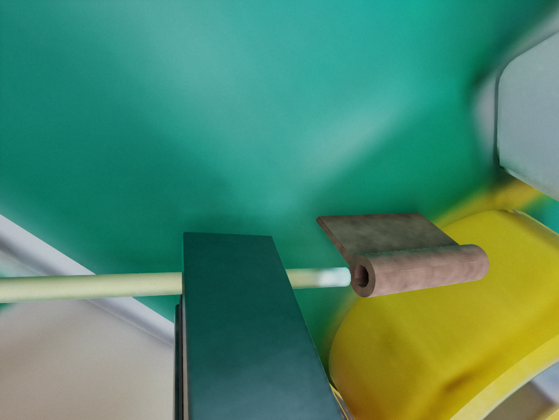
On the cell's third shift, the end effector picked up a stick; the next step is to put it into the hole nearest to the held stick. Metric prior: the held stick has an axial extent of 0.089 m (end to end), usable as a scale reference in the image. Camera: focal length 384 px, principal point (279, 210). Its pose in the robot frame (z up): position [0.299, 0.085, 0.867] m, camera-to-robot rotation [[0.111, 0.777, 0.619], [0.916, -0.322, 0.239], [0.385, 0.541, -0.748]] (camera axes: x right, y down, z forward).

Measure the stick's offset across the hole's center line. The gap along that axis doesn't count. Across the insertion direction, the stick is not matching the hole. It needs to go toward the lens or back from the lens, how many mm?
Toward the lens, 5 mm.
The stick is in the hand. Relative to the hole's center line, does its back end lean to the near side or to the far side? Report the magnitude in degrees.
far side, 5 deg
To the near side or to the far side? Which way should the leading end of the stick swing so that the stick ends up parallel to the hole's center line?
far side
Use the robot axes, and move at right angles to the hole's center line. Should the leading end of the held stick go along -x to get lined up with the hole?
yes
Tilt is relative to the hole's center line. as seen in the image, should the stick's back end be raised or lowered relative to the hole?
it should be lowered.
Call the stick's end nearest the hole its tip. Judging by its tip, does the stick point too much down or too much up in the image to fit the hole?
down
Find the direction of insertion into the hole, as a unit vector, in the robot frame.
[0.35, 0.94, 0.00]
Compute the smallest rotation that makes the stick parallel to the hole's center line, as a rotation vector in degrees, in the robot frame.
[-6, 2, -1]
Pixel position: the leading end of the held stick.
(346, 276)
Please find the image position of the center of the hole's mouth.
(361, 276)
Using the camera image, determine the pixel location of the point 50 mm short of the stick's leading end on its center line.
(164, 283)
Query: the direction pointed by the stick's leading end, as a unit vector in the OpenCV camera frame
[0.94, 0.03, 0.34]
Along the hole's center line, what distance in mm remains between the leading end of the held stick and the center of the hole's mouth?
2 mm
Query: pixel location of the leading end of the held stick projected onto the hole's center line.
(356, 276)
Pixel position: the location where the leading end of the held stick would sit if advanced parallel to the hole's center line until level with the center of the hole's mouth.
(350, 276)
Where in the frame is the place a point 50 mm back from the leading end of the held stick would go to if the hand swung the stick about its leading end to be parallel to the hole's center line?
(167, 299)
